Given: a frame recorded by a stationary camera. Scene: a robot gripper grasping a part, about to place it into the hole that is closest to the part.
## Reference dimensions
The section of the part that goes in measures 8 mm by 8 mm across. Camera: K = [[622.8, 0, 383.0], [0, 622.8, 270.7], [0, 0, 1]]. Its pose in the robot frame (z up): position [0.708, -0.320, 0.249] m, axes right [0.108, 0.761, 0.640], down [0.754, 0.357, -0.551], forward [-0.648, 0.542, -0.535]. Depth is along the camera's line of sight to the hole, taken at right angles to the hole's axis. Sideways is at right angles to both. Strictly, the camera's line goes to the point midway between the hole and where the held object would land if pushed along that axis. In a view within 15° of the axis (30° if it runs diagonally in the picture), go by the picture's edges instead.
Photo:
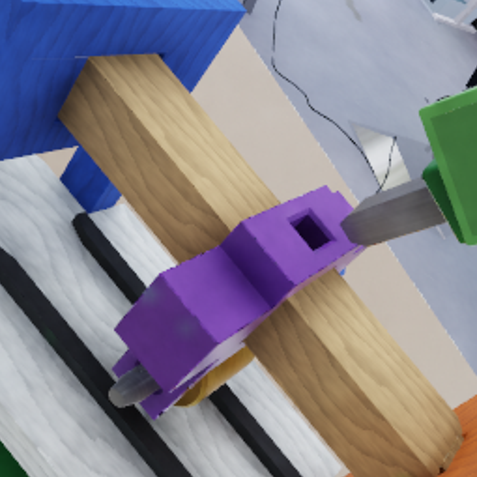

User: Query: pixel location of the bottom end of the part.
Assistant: (350, 227)

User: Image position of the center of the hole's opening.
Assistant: (312, 230)

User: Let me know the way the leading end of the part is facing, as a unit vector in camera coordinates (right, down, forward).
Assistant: [-0.73, 0.19, 0.66]

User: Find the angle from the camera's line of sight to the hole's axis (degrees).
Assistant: 55

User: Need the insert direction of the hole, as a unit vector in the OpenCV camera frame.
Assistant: [-0.64, 0.55, 0.54]

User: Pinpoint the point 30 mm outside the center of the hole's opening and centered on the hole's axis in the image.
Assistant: (396, 145)

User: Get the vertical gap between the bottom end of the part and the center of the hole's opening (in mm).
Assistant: 12

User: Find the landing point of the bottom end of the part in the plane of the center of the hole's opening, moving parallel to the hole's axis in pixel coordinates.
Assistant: (318, 258)

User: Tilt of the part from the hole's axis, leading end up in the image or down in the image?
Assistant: Up

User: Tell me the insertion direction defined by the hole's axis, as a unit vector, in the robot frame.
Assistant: [0.00, 0.00, -1.00]

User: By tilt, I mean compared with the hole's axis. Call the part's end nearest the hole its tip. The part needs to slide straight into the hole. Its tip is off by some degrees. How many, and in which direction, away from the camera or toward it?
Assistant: 14 degrees, away from the camera.

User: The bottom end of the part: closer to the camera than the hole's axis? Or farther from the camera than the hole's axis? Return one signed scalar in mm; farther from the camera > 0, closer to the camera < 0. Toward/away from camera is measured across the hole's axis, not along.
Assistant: -6

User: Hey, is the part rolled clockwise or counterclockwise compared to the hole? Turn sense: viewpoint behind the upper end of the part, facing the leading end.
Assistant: Counterclockwise

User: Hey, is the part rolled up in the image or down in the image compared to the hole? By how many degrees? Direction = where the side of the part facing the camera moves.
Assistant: 11° down

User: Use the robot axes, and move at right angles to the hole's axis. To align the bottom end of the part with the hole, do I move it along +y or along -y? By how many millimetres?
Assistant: 1 mm -y

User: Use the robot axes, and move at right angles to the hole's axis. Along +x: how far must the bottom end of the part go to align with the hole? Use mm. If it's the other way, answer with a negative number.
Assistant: -8
